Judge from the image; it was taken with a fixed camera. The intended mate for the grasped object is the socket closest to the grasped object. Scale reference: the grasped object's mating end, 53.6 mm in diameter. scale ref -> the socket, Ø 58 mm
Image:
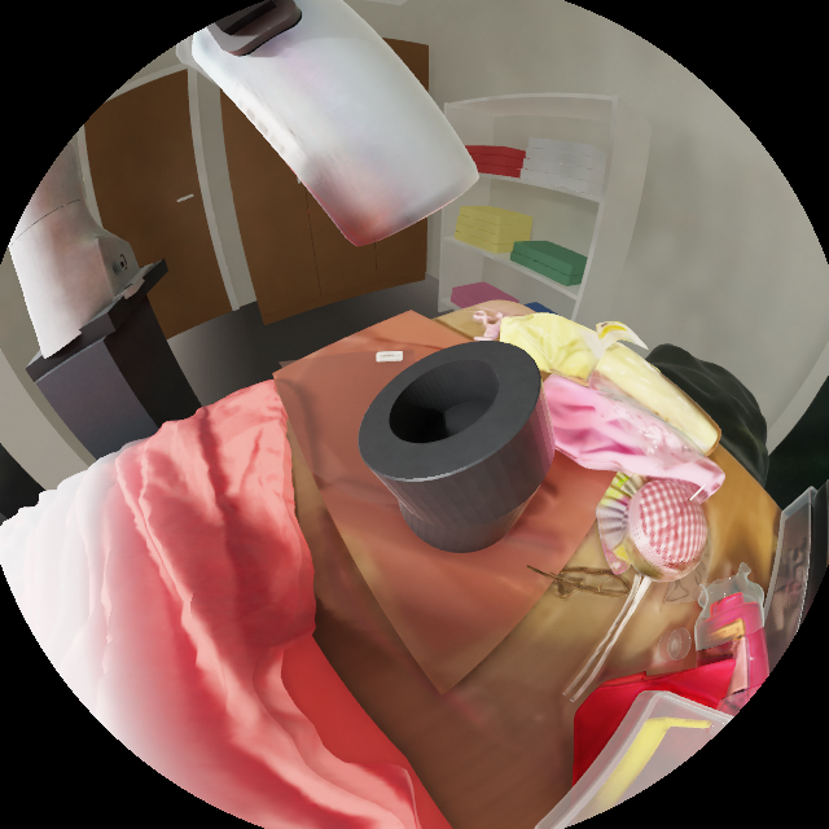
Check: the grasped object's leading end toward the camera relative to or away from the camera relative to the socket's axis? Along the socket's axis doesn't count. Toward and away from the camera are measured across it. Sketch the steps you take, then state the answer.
Leading end at [416, 209], socket at [441, 396]
Gap along the axis ≈ 80.9 mm
Pushed straight in, it lands at [493, 376]
Its miss has a component of 4.2 px toward the camera
Scale that way ≈ 1.19 px/mm
Offset = 4.2 / 1.19 = 3.5 mm
=> toward
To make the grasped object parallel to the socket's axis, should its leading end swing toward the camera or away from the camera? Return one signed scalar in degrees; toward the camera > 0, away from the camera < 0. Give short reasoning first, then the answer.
Leading end at [416, 209]
50 mm back along its center line: [338, 104]
If it were straight, that would be at [352, 103]
The difference has a component of 6.7 px toward the camera
At about 0.98 px/mm, that's 6.7 / 0.98 = 6.8 mm
Its rear end leans asin(6.8 / 50) = 8° that way, so its leading end points away from the camera
=> 8
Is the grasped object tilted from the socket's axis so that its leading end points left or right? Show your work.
Leading end at [416, 209]
50 mm back along its center line: [338, 104]
If it were straight, that would be at [352, 103]
The difference has a component of 13.9 px left
At about 2.9 px/mm, that's 13.9 / 2.9 = 4.8 mm
Its rear end leans asin(4.8 / 50) = 6° that way, so its leading end points right
=> right
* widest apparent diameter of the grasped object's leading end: 140 px
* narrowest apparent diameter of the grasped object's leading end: 22 px
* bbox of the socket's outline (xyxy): [389, 359, 499, 443]
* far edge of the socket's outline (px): [432, 368]
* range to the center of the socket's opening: 14.7 cm
